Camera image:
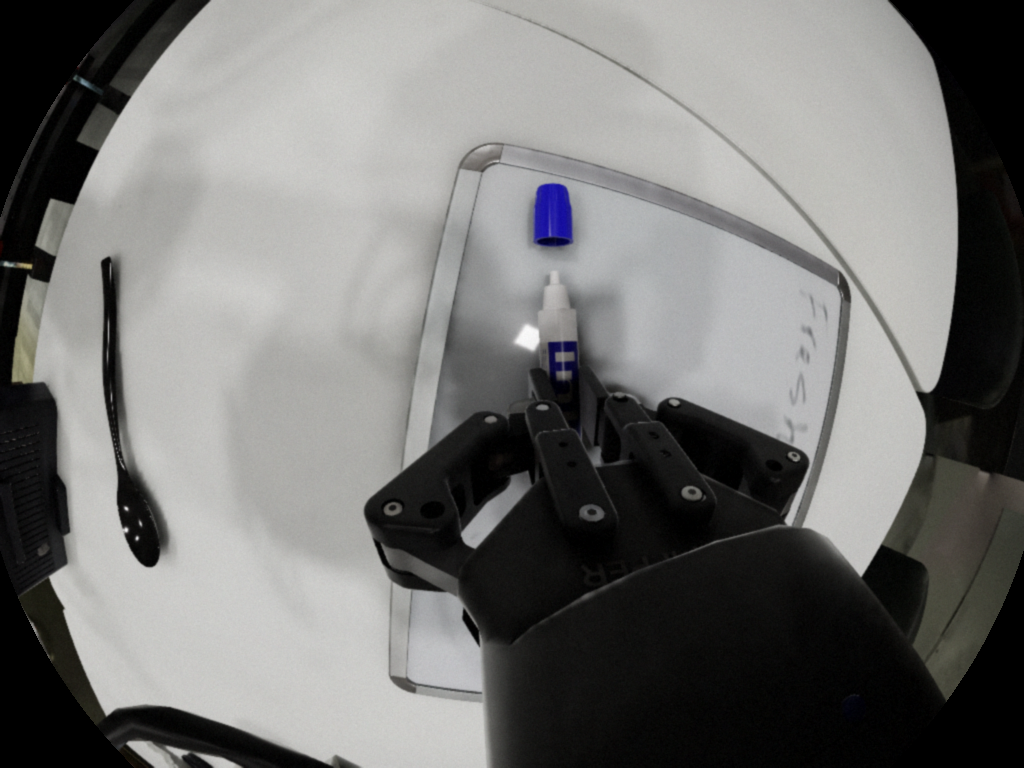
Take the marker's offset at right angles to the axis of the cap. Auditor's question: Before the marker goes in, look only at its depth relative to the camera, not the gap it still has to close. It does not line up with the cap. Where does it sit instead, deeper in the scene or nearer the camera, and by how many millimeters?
Deeper in the scene, 3.1 mm

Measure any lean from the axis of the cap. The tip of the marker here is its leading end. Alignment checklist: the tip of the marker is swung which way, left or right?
left

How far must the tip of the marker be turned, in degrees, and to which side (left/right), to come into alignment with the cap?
3 degrees, right
